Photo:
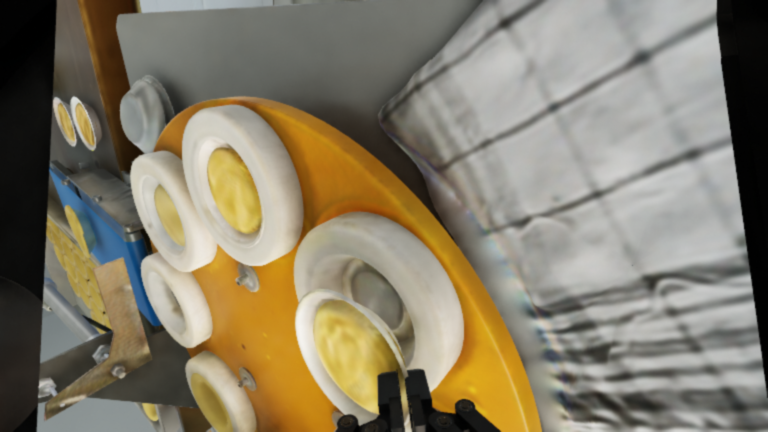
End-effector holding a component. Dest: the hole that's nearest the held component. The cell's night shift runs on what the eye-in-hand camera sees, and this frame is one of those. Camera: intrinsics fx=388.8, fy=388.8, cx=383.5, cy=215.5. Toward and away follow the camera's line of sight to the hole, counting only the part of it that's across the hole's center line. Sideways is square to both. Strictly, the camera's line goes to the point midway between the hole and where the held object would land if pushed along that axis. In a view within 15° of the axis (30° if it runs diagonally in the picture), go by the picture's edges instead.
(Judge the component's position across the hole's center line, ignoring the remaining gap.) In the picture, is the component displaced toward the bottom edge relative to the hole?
Yes

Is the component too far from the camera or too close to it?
Too close to the camera, by 3.3 mm.

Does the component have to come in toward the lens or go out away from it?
out
